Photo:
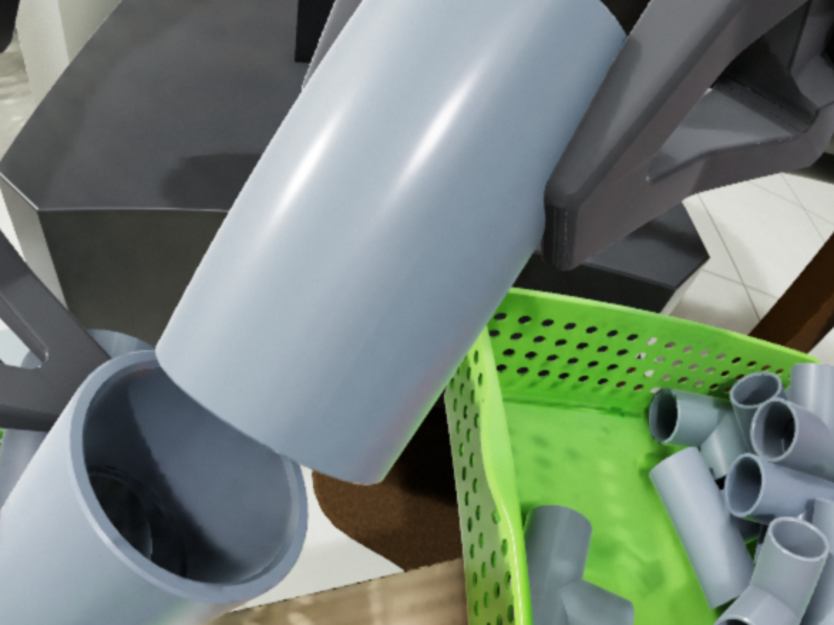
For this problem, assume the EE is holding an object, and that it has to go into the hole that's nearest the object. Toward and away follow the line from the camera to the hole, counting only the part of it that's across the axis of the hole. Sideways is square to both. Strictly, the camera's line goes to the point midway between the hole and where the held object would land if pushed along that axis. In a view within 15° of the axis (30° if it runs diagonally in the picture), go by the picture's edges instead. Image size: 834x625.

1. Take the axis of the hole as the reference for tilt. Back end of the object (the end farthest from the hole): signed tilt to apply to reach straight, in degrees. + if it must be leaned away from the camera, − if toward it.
-24°
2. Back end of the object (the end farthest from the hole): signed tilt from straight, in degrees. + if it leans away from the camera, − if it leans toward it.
24°
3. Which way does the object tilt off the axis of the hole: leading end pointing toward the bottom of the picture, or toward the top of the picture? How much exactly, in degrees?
down, 19 degrees
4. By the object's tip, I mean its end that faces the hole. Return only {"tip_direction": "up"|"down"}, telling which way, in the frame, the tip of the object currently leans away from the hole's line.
{"tip_direction": "down"}
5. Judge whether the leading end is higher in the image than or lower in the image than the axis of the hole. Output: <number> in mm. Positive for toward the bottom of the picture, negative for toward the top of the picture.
0.5
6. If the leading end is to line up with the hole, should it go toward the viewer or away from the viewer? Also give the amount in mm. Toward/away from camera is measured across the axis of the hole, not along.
toward, 0.7 mm
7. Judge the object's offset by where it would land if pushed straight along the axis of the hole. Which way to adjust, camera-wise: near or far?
Near.
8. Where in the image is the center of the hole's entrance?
[200, 465]
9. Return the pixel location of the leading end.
[272, 408]
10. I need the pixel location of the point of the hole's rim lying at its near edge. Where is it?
[122, 533]
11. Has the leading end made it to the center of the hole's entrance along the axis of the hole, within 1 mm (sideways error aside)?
no
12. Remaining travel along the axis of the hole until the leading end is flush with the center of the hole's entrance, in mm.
14.9 mm
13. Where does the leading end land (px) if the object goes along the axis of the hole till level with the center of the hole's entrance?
[205, 465]
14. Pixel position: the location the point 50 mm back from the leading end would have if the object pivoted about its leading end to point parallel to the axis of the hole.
[640, 123]
